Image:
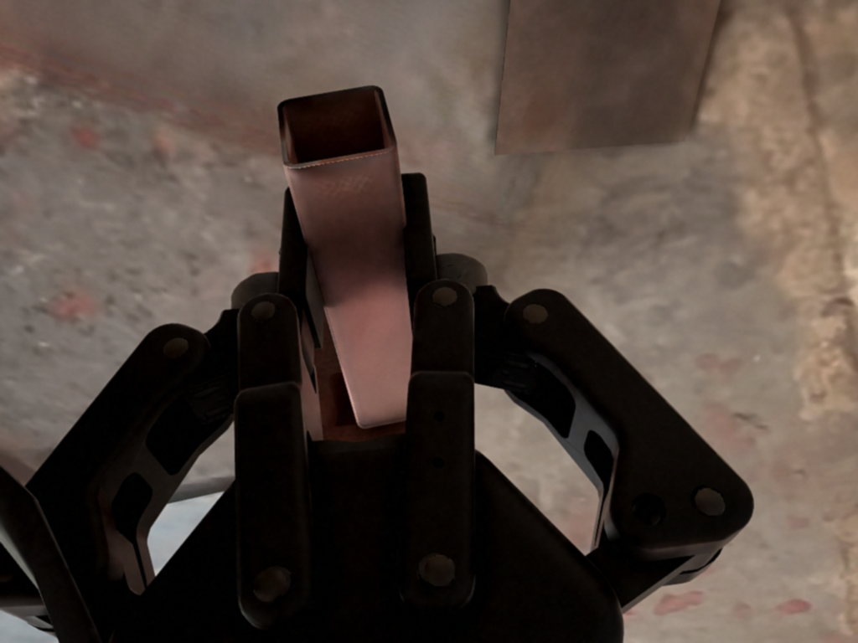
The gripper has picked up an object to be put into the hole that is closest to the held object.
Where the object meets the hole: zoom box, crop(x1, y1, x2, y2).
crop(240, 60, 650, 470)
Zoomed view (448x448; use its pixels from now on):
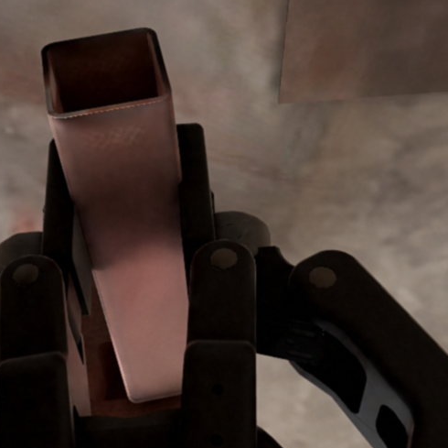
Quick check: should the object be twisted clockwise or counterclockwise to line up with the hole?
clockwise
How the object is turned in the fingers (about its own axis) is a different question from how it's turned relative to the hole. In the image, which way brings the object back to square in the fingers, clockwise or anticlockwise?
clockwise
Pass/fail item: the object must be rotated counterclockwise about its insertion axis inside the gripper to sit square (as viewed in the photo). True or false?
False
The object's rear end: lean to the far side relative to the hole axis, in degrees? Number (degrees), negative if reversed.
-16
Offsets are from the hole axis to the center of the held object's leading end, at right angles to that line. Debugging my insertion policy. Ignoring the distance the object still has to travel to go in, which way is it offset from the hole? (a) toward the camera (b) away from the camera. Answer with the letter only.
a
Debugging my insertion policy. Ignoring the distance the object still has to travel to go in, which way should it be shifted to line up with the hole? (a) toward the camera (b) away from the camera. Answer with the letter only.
b
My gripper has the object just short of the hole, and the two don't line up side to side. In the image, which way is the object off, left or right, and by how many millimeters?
Right, 9 mm
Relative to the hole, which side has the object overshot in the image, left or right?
Right
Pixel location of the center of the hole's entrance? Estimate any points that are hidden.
(134, 367)
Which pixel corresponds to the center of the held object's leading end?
(162, 362)
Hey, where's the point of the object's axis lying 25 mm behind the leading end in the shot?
(152, 315)
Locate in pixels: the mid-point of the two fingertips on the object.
(131, 158)
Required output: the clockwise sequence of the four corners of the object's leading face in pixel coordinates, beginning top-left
(119, 337), (193, 322), (208, 389), (129, 405)
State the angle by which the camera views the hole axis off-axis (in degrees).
49°
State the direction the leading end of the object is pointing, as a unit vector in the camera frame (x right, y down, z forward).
[0.06, 0.61, 0.79]
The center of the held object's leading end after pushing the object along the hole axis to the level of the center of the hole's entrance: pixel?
(164, 374)
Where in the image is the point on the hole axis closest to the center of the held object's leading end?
(132, 356)
